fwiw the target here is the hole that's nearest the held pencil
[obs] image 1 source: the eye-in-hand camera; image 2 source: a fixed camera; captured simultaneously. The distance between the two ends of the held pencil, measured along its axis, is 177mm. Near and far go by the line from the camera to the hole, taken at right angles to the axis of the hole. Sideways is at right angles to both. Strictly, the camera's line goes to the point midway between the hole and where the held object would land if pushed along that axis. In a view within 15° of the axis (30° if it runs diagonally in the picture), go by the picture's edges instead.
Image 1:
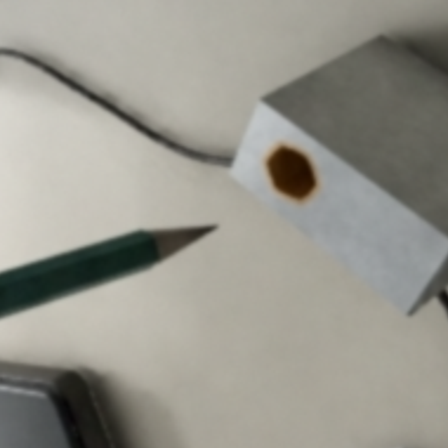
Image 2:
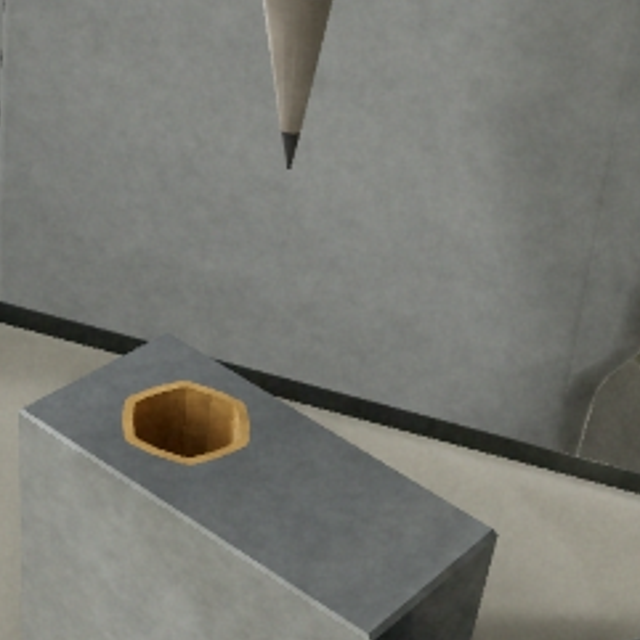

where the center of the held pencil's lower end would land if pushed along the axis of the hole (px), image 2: (260, 416)

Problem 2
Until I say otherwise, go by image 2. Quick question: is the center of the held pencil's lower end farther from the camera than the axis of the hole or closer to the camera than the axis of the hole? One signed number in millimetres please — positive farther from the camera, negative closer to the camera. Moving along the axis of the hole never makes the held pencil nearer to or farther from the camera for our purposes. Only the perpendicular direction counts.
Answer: 2.2

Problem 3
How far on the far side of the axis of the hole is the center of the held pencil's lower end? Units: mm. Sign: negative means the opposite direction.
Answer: 2.2
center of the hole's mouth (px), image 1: (290, 173)
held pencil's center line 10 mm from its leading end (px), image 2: (294, 70)

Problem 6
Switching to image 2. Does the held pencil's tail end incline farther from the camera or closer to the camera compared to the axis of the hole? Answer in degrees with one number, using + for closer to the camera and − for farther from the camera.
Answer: -10

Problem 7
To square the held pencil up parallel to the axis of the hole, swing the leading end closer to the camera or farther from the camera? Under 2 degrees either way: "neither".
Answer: farther
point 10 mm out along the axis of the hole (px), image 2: (191, 349)
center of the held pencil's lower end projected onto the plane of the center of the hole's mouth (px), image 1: (320, 163)
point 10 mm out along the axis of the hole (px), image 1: (261, 190)
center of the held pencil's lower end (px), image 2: (288, 168)

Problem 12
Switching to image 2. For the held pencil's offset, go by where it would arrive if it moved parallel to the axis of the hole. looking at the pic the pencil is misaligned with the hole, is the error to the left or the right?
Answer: to the right

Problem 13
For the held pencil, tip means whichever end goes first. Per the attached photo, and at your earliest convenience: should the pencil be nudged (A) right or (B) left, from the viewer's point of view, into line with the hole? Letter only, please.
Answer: B
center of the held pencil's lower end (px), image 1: (219, 225)
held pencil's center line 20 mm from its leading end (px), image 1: (138, 251)

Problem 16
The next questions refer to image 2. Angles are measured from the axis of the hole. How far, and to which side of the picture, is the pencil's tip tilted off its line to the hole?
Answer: 3° to the right

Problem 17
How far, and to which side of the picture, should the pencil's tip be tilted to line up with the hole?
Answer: 3° to the left
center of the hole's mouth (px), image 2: (186, 421)

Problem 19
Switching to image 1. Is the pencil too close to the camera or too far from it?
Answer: Too close

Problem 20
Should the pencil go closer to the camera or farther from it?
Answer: Farther
